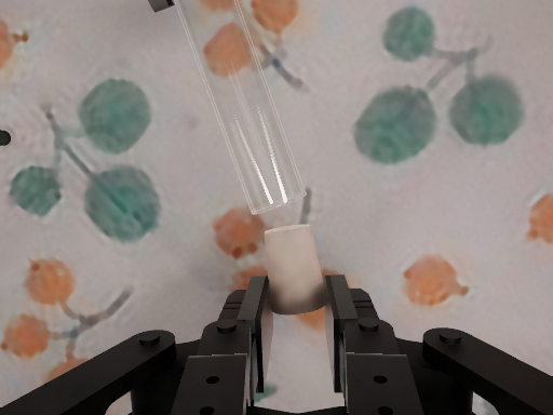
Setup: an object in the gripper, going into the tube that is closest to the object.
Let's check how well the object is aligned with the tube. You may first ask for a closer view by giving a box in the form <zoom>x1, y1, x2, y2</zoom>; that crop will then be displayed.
<zoom>190, 160, 360, 330</zoom>
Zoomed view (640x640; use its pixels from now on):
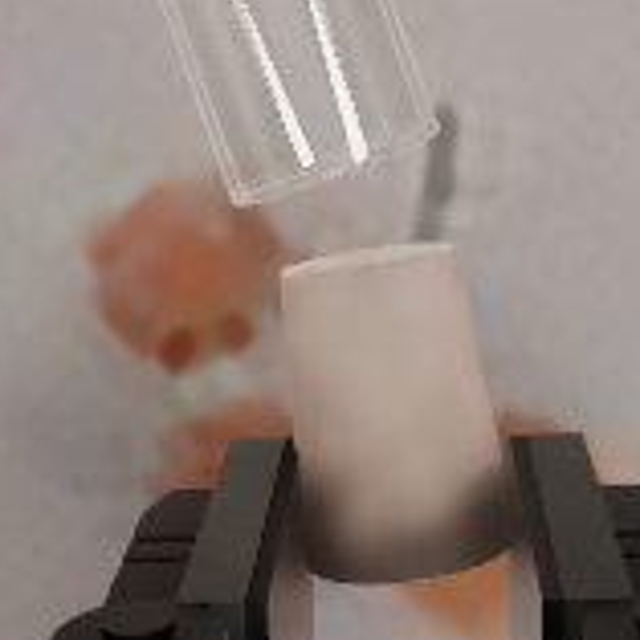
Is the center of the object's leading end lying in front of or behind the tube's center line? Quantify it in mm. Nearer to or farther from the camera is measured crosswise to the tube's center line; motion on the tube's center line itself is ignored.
Unclear from this view: probably between 18 mm in front and 4 mm behind. I'd look again from closer, or from another side.
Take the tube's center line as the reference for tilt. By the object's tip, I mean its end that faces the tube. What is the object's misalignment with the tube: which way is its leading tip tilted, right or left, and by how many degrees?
Right, 11.1 degrees
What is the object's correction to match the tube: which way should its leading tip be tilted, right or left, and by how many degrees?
Left, 11.1 degrees
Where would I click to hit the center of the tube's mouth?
[337, 168]
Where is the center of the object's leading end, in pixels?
[367, 257]
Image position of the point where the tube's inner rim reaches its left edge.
[245, 201]
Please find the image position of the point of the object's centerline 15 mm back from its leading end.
[392, 421]
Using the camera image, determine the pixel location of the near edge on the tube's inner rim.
[339, 175]
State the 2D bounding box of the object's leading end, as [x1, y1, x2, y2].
[278, 241, 456, 274]
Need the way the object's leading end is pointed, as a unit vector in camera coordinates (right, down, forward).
[-0.15, -0.99, -0.06]
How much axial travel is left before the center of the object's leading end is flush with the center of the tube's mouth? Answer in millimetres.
8 mm
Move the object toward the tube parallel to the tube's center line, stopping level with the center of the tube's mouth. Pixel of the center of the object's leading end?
[335, 169]
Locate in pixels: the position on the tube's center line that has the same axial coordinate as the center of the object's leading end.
[368, 255]
